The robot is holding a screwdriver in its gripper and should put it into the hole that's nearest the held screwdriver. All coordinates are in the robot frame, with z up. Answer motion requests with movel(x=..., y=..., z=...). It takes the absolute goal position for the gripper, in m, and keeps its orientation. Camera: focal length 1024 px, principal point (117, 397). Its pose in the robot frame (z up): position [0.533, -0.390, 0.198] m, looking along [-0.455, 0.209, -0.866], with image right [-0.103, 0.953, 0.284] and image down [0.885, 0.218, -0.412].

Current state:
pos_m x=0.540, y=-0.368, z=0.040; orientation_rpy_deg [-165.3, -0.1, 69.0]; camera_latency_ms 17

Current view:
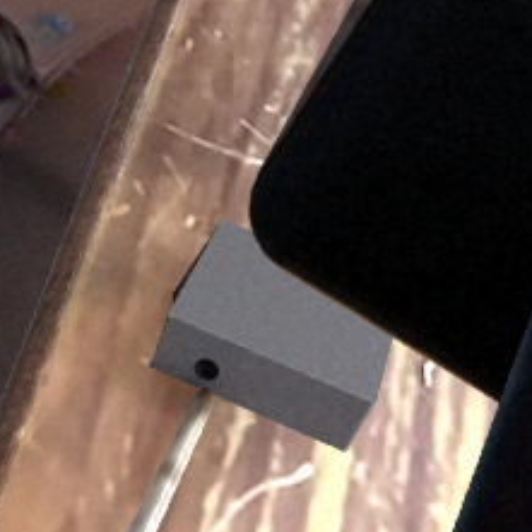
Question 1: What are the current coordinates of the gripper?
x=0.540, y=-0.368, z=0.040
